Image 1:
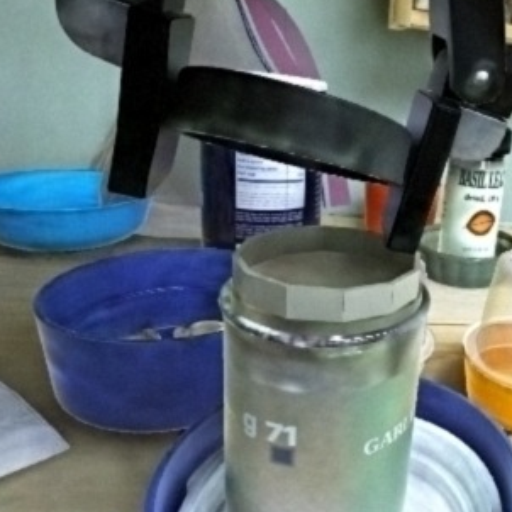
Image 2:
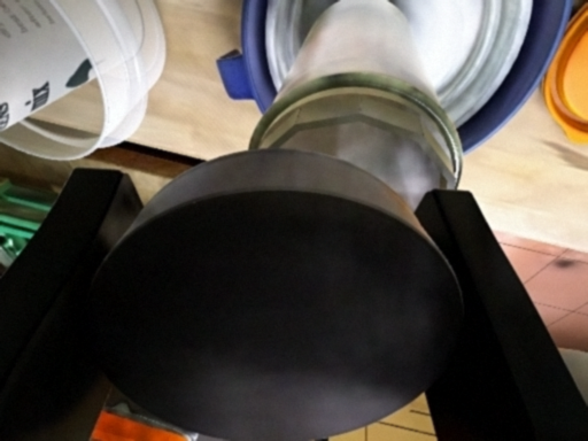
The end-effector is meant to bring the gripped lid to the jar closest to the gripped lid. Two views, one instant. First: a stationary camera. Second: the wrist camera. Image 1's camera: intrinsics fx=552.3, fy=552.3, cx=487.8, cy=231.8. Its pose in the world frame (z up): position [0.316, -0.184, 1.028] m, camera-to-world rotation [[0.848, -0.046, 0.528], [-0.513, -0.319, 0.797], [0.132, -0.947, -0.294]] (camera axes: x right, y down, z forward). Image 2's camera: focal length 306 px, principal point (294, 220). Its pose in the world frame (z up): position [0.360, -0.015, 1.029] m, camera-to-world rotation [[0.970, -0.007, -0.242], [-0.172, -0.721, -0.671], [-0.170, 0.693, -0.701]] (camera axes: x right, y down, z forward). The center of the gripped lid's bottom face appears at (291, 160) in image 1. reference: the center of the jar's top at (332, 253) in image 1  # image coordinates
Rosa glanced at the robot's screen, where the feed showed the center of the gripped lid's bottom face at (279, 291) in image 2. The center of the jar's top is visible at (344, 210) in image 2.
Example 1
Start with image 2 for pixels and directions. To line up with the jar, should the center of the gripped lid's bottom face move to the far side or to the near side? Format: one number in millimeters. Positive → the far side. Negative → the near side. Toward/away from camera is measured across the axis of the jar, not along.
-0.5
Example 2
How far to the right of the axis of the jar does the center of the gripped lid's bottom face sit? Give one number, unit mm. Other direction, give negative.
-9.9
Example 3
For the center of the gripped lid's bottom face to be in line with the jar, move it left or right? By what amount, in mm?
9.9 mm right
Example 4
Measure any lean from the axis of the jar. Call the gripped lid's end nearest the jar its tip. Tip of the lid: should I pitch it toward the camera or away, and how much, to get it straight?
Toward, 14.9°
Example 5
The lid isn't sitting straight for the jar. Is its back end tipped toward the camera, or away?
Toward
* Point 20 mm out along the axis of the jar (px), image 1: (336, 172)
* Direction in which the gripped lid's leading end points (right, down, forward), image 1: [-0.22, 0.97, -0.01]
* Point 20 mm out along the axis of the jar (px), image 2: (338, 288)
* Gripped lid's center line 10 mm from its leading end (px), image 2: (279, 341)
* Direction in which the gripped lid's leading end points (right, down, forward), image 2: [-0.04, -0.51, 0.86]
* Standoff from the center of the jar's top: 22.2 mm
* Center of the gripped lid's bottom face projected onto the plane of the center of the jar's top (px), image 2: (299, 205)
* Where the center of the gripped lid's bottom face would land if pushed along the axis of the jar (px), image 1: (288, 253)
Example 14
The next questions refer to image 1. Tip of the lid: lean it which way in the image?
Right
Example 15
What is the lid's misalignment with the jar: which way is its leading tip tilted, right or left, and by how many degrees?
Left, 10.2 degrees
